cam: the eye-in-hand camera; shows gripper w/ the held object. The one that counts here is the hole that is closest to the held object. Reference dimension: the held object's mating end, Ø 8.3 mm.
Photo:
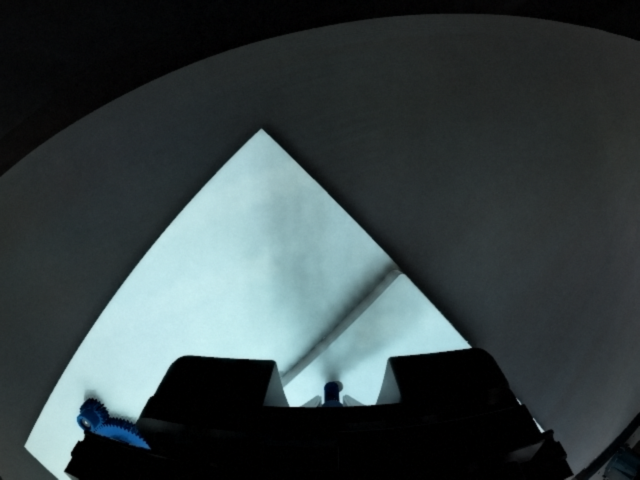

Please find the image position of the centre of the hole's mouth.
(335, 387)
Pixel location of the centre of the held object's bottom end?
(331, 386)
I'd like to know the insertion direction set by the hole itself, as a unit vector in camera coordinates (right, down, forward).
[-0.11, -0.08, 0.99]
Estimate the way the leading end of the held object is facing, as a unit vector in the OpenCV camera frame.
[0.01, -0.16, 0.99]
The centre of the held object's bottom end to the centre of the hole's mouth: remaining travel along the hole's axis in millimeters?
3.5 mm
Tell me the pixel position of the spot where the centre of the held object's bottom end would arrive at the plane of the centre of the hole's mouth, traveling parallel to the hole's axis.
(330, 383)
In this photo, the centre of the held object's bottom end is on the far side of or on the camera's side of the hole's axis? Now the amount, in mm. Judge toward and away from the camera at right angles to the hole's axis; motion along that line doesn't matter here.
Camera's side, 3.3 mm
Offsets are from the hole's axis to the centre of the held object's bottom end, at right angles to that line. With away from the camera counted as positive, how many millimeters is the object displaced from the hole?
-3.3 mm
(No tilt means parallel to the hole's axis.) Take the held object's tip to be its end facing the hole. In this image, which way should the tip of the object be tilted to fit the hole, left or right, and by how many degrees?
Left, 7.9 degrees
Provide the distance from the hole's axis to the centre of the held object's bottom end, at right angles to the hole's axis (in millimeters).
4.1 mm
